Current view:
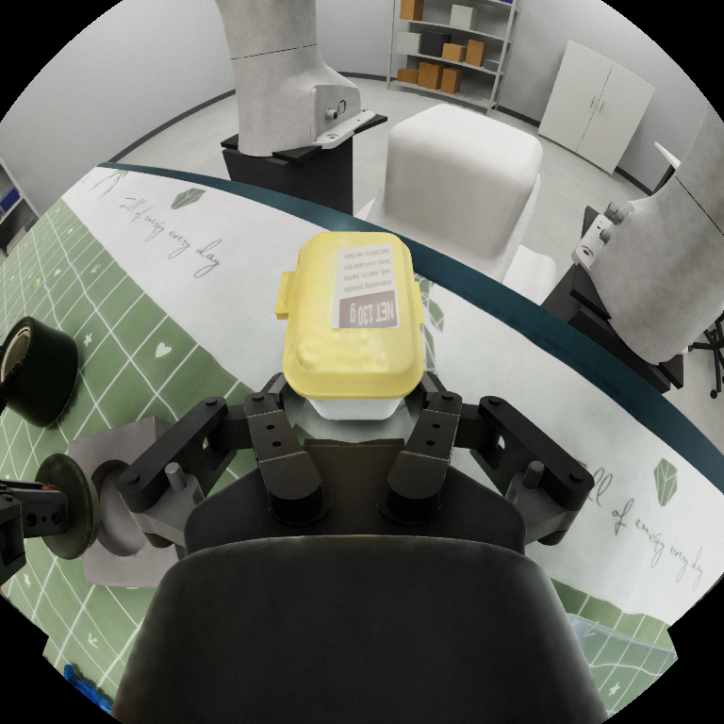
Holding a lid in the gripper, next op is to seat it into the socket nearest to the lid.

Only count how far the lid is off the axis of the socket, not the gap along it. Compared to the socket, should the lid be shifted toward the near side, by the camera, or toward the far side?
Toward the near side, 10.0 mm.
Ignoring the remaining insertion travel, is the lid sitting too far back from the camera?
Yes.
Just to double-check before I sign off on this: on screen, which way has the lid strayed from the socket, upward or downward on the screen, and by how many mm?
Downward, 1.8 mm
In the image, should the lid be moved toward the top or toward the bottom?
Top
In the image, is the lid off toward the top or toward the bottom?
Bottom
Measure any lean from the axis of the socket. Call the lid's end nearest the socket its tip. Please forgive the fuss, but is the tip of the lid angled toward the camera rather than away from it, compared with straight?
No
